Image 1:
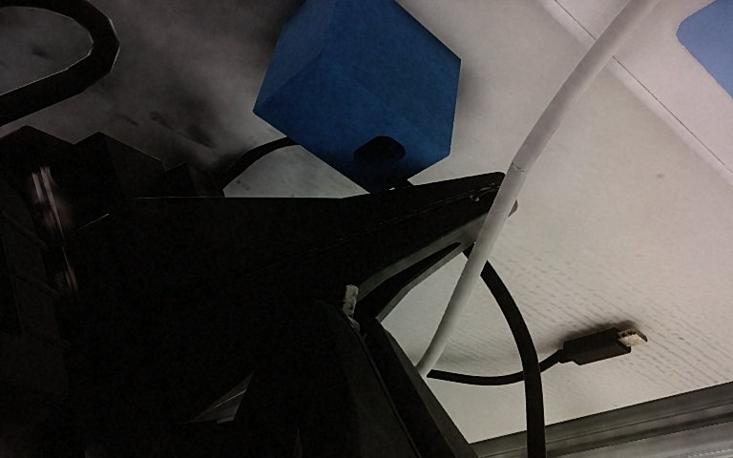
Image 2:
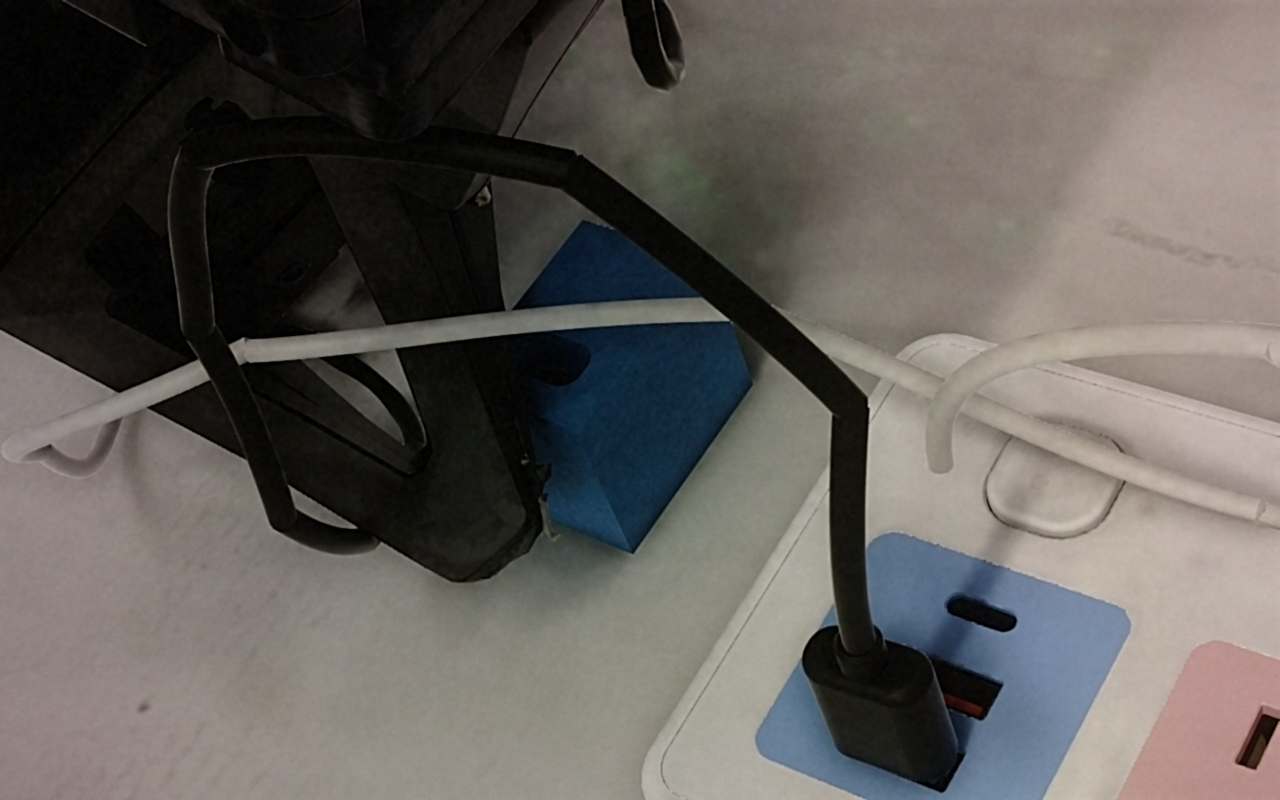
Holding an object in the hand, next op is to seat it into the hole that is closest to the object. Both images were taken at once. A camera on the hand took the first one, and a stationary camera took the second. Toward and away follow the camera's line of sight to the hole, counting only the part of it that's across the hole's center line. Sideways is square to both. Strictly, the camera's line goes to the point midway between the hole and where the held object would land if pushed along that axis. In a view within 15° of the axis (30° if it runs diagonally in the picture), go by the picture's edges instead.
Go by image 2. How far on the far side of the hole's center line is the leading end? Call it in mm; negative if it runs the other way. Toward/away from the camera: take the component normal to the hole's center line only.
2
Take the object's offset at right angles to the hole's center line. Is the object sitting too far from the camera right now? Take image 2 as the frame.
Yes
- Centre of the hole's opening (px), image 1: (379, 154)
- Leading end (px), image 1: (341, 292)
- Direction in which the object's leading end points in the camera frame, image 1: [0.17, -0.80, 0.57]
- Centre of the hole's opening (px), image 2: (551, 359)
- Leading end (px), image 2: (464, 194)
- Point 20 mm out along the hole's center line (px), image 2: (508, 264)
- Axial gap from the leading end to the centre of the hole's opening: 32 mm
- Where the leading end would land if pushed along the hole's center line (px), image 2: (538, 352)
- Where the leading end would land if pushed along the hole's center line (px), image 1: (369, 158)
